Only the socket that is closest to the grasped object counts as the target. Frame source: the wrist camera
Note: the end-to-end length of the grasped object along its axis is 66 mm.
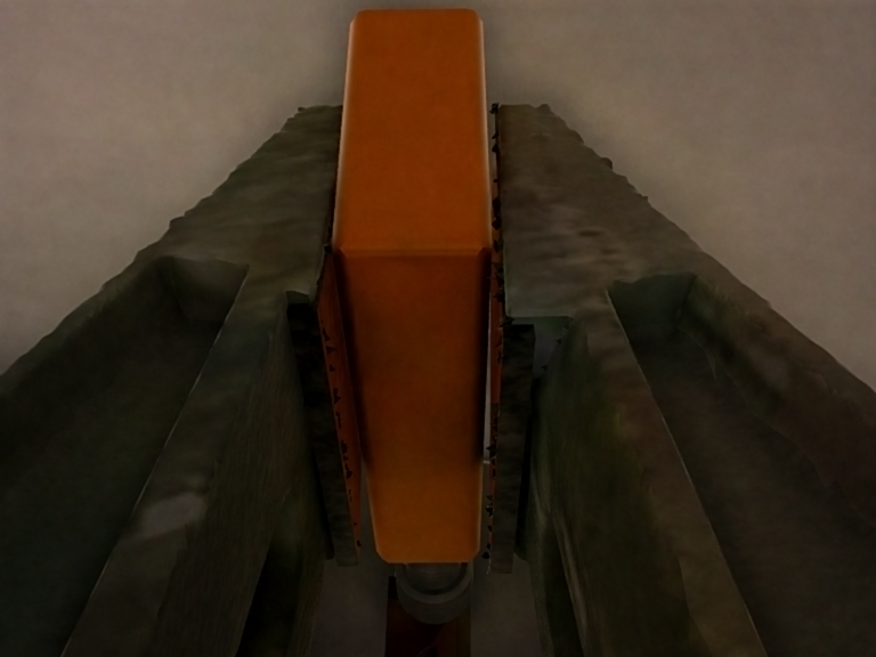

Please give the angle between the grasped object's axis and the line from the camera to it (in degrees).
22

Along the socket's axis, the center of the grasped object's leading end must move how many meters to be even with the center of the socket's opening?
0.004 m

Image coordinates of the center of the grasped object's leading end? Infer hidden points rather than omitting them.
[434, 589]

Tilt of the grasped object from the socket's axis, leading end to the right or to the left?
Right

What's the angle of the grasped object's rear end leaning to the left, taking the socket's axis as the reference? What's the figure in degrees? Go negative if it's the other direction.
15

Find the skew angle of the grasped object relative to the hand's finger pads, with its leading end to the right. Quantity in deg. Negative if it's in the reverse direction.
0

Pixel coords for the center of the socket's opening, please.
[428, 621]

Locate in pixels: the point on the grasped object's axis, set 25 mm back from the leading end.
[429, 475]

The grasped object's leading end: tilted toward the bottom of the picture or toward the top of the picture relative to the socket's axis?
Up

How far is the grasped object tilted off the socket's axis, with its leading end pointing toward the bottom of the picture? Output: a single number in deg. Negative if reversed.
-2

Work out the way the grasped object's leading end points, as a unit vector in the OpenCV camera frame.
[0.01, 0.60, 0.80]

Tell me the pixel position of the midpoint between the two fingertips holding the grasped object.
[420, 164]

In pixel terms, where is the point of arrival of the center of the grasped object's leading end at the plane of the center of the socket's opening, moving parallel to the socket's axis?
[424, 606]
